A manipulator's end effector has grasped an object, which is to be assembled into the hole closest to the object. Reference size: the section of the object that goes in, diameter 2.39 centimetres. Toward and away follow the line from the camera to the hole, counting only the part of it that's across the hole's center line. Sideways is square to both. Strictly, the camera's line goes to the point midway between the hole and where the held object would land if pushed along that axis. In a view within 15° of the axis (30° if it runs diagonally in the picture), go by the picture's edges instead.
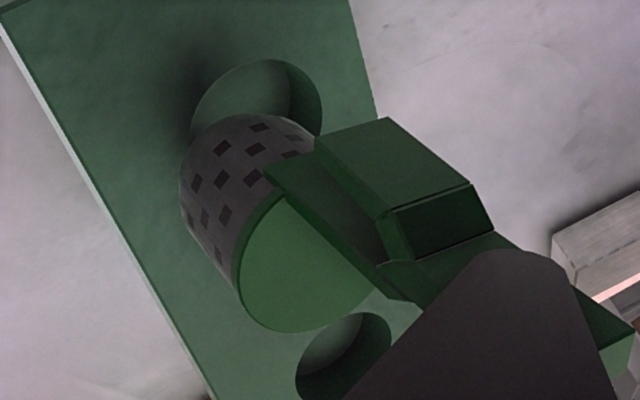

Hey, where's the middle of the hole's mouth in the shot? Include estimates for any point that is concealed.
(258, 131)
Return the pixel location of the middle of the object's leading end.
(237, 171)
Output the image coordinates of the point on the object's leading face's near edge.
(194, 135)
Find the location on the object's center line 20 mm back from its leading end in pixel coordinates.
(296, 230)
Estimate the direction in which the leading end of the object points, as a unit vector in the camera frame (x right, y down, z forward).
[-0.50, -0.44, 0.75]
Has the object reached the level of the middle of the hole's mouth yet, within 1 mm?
No
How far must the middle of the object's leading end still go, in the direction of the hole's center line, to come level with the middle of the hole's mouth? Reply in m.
0.0107 m
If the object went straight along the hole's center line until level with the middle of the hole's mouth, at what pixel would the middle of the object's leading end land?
(211, 146)
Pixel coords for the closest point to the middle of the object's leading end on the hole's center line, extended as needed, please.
(287, 154)
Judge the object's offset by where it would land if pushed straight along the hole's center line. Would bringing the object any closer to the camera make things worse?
Yes
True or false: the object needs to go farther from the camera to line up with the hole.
True
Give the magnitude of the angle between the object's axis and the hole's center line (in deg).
1
